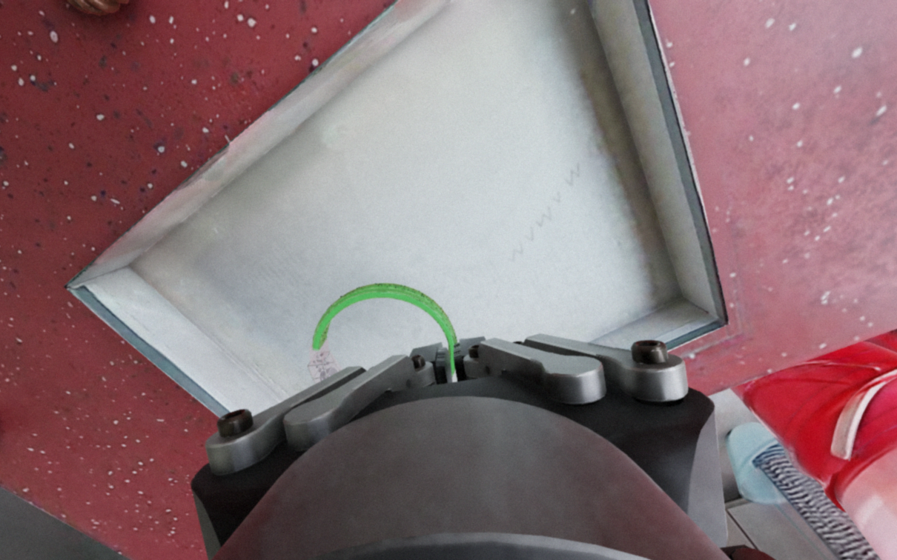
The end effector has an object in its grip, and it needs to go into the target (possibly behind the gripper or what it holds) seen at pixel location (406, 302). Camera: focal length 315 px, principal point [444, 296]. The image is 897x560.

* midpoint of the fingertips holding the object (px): [451, 345]
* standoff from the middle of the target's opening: 9 mm
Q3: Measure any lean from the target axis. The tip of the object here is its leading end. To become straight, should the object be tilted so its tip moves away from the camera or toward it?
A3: It should be tilted so its tip moves toward the camera.
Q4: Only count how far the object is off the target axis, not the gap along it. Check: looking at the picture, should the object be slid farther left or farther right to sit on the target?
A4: Farther right
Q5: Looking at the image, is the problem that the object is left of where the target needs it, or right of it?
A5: It's left of it.
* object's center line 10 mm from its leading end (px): [383, 356]
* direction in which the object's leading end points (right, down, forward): [-0.05, -0.35, 0.94]
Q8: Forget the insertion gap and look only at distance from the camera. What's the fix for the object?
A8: Move it toward the camera.
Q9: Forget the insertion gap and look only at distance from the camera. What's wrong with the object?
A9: Too far from the camera.
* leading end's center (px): [386, 347]
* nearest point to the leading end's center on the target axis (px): [404, 310]
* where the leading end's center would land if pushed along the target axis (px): [388, 338]
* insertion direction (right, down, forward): [0.00, -0.43, 0.90]
